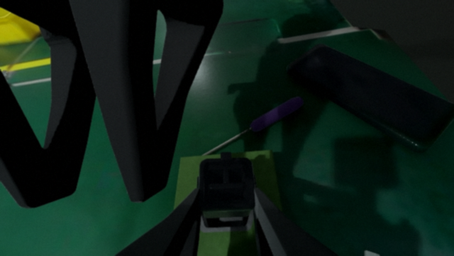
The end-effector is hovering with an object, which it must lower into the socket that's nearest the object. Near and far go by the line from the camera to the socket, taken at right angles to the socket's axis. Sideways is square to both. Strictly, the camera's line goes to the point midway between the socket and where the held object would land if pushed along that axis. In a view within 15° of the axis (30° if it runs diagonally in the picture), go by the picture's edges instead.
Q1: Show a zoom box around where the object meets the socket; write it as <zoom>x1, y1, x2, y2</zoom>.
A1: <zoom>170, 146, 280, 256</zoom>
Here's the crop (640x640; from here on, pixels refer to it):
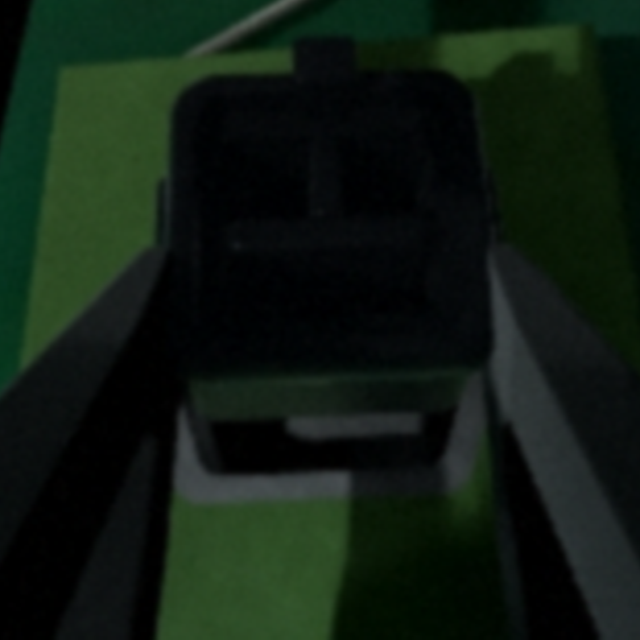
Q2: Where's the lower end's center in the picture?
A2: x=323, y=290
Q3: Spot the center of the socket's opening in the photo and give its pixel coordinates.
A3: x=320, y=345
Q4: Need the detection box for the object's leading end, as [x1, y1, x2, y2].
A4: [192, 173, 463, 424]
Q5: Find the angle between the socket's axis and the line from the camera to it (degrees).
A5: 18 degrees
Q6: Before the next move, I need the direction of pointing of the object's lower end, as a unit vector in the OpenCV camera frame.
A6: [-0.03, 0.60, 0.80]
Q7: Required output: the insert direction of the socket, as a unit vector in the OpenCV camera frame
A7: [0.14, 0.58, 0.80]
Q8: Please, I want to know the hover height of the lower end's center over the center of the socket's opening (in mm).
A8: 22.0 mm
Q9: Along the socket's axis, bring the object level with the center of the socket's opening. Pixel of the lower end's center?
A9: x=349, y=347
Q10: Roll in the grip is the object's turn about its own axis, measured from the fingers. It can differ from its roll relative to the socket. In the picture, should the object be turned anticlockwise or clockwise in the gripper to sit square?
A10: clockwise
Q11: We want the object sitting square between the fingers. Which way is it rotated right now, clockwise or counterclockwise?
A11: Right now it's rotated counterclockwise, by 2°.
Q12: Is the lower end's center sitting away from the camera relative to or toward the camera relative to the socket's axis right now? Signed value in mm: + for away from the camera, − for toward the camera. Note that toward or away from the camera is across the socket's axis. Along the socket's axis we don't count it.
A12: -2.0
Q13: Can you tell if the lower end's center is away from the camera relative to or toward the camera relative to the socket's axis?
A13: toward
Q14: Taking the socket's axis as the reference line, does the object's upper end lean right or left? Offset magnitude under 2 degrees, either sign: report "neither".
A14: right
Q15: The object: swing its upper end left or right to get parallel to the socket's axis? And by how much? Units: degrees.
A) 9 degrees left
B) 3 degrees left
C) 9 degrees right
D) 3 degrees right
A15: A
